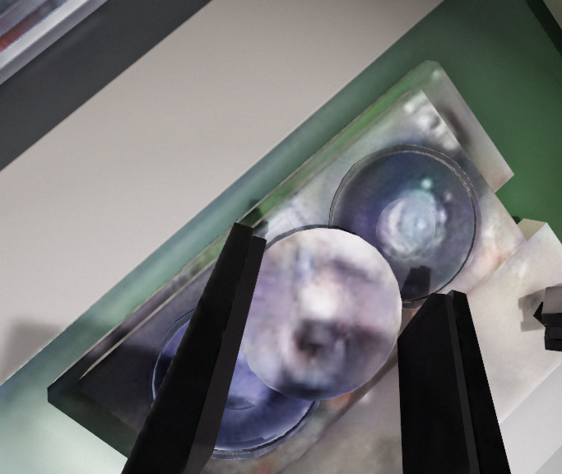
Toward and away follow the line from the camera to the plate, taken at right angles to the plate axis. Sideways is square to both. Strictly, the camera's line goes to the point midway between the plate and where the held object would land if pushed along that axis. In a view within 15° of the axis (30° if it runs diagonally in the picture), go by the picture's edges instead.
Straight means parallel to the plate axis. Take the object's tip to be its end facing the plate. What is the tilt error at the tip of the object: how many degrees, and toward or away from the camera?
9.2° away from the camera
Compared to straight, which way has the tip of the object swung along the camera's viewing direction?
Away from the camera
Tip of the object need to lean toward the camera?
Yes
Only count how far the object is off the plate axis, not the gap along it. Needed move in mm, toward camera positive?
-3.2 mm
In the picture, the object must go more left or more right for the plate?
More right
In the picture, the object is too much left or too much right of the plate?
Too much left
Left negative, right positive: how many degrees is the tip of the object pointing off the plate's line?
-11.2°
